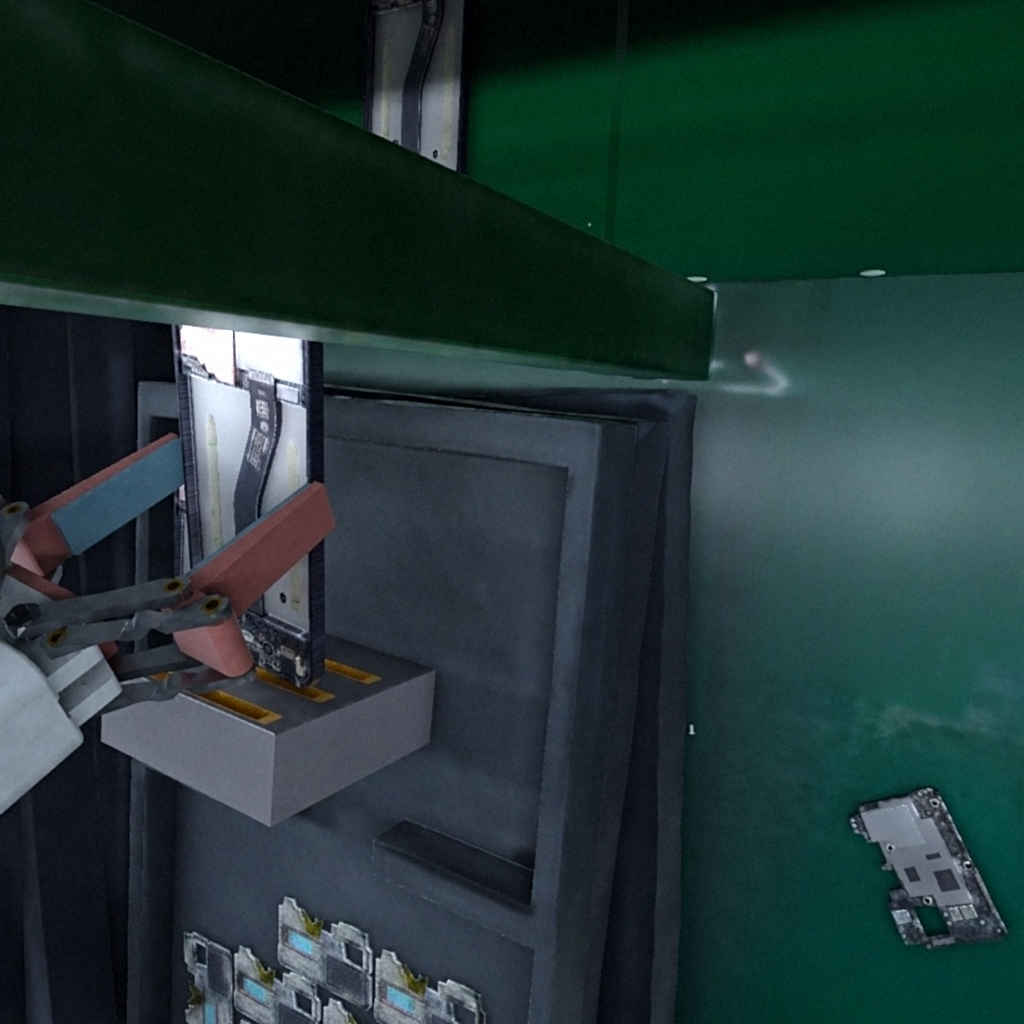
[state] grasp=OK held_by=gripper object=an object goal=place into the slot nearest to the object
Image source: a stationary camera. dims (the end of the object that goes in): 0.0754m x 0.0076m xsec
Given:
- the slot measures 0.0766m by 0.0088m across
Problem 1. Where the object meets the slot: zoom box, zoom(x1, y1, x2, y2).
zoom(0, 270, 540, 810)
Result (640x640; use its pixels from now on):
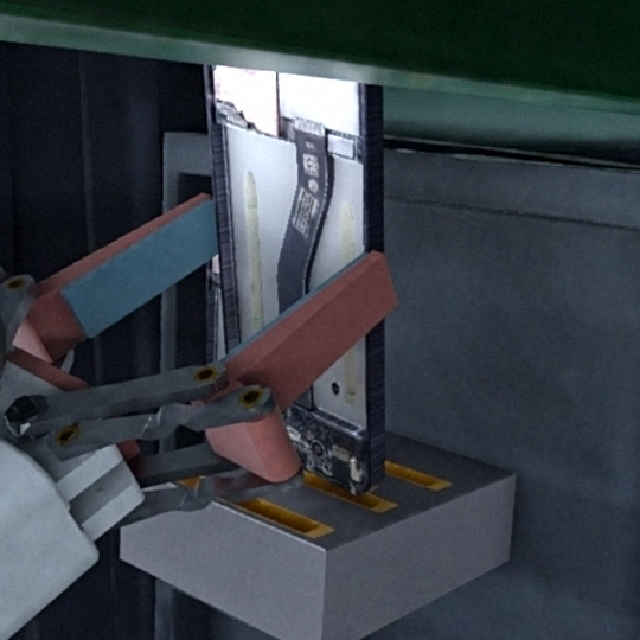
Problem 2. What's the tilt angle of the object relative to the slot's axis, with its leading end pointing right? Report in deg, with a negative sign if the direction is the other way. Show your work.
Leading end at [304, 462]
50 mm back along its center line: [299, 342]
If it were straight, that would be at [311, 332]
The difference has a component of 10.9 px left
At about 2.91 px/mm, that's 10.9 / 2.91 = 3.7 mm
Its rear end leans asin(3.7 / 50) = 4° that way, so its leading end points right
Answer: 4
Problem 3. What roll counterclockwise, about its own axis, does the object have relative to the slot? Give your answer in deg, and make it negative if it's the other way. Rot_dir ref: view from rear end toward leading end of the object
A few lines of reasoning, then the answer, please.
Across its leading end, its midline runs from [297, 466] to [312, 458]
Matched to the slot, that would run from [297, 466] to [312, 458]
So it's rolled about 0°
Answer: 0
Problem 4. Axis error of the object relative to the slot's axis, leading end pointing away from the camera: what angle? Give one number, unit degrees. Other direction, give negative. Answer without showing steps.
12
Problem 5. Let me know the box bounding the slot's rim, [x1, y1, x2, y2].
[227, 449, 387, 508]
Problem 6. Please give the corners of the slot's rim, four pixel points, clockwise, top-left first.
[227, 454], [246, 449], [387, 501], [369, 508]
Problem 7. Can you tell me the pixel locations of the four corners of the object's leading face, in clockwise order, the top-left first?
[238, 436], [253, 429], [376, 490], [361, 499]
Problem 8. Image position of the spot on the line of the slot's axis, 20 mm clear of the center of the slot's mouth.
[306, 425]
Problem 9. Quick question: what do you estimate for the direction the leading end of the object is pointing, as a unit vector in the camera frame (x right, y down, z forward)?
[-0.08, 0.92, 0.38]
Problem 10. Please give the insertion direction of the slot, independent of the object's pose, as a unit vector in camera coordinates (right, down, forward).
[-0.10, 0.98, 0.16]
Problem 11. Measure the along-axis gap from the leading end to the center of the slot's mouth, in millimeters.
5.6
